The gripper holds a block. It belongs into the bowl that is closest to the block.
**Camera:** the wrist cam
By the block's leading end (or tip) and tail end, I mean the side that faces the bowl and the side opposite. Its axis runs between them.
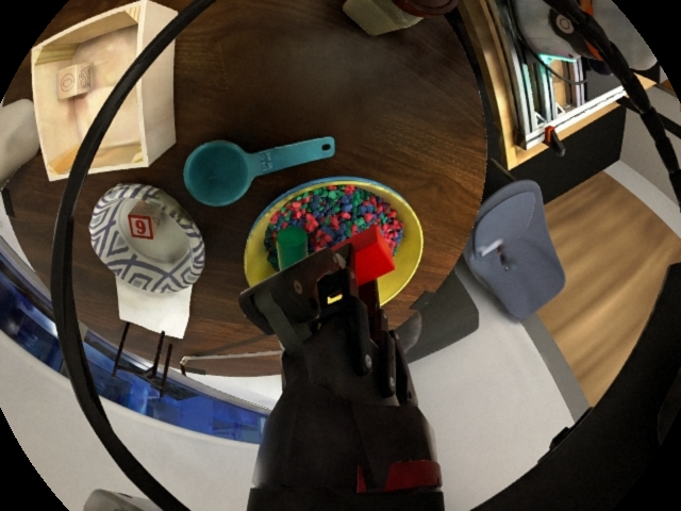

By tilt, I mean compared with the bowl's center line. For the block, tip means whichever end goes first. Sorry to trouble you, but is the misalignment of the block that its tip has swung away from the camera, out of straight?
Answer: Yes
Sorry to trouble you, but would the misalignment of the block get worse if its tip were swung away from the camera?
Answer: Yes
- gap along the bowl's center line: 13.6 mm
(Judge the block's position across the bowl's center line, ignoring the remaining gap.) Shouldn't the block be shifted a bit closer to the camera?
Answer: No
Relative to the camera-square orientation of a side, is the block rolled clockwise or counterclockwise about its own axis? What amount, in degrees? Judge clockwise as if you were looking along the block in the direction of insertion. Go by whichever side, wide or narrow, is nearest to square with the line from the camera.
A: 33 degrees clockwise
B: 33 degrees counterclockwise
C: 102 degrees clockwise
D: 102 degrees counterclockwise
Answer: B
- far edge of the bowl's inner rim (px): [353, 314]
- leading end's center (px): [352, 253]
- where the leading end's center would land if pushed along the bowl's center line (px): [349, 243]
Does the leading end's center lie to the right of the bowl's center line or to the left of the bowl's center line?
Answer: right
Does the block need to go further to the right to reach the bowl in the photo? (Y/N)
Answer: N
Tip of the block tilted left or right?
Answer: Right
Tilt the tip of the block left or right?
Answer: Left
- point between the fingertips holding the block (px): [352, 265]
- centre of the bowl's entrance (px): [337, 266]
